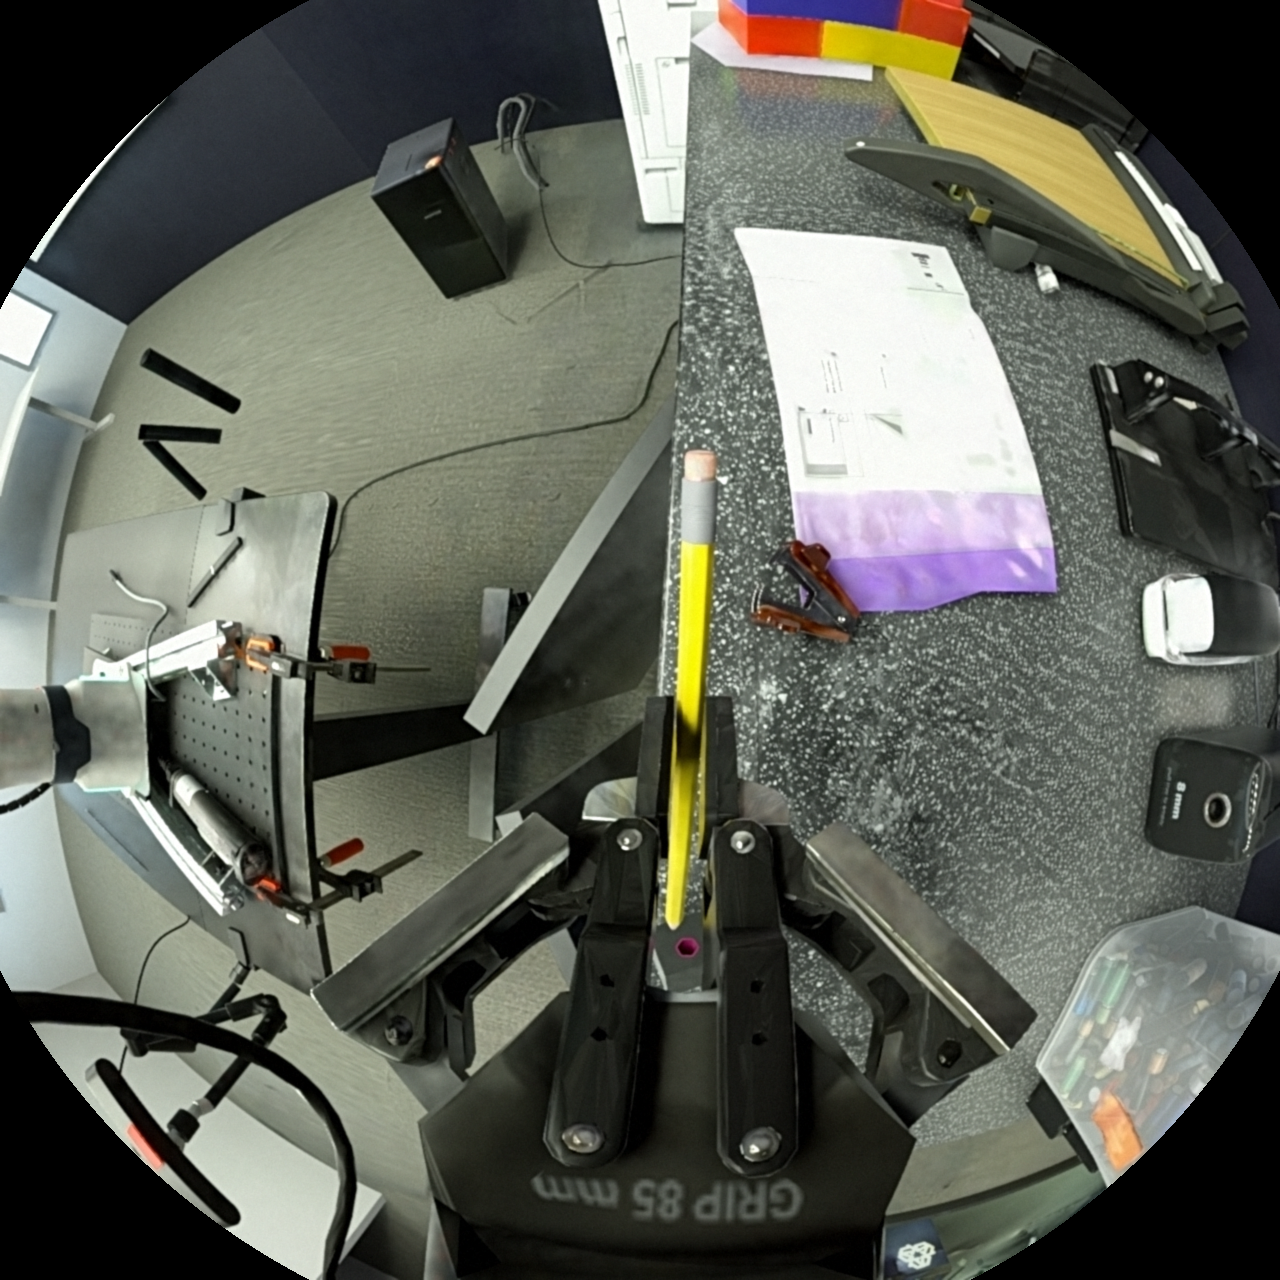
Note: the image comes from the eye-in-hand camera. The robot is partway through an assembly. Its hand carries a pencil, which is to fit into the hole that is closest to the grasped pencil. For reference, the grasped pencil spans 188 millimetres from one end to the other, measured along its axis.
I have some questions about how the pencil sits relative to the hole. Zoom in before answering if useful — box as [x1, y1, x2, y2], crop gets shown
[620, 870, 720, 970]
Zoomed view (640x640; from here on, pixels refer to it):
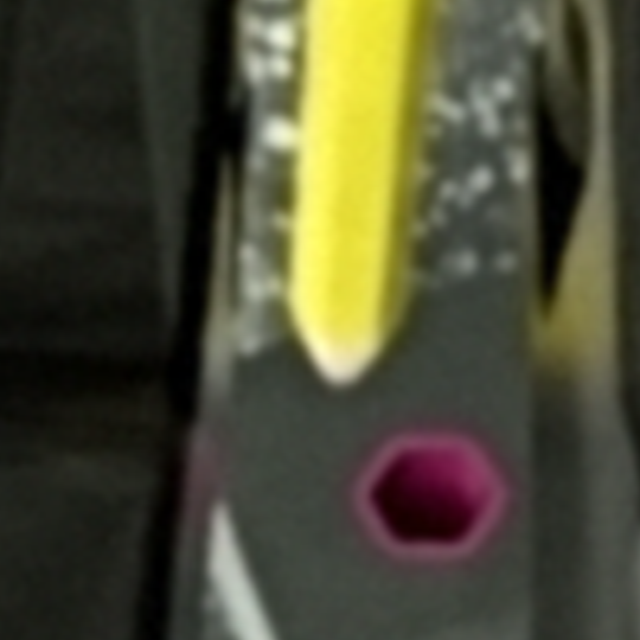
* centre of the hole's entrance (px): x=430, y=495
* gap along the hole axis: 27.1 mm
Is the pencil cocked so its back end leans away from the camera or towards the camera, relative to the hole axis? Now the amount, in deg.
1° towards
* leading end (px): x=340, y=389
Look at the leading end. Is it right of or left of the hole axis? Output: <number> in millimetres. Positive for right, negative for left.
-5.8
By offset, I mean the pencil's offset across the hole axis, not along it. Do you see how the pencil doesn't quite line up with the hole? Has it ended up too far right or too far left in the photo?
It's ended up too far left.
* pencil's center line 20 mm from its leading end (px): x=353, y=250
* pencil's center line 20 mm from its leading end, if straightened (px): x=326, y=248
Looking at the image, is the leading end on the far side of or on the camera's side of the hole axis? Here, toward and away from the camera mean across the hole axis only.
camera's side
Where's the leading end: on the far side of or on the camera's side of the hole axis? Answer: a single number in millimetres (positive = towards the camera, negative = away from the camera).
4.2
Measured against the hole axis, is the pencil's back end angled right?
yes
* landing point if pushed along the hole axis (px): x=355, y=549
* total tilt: 5°
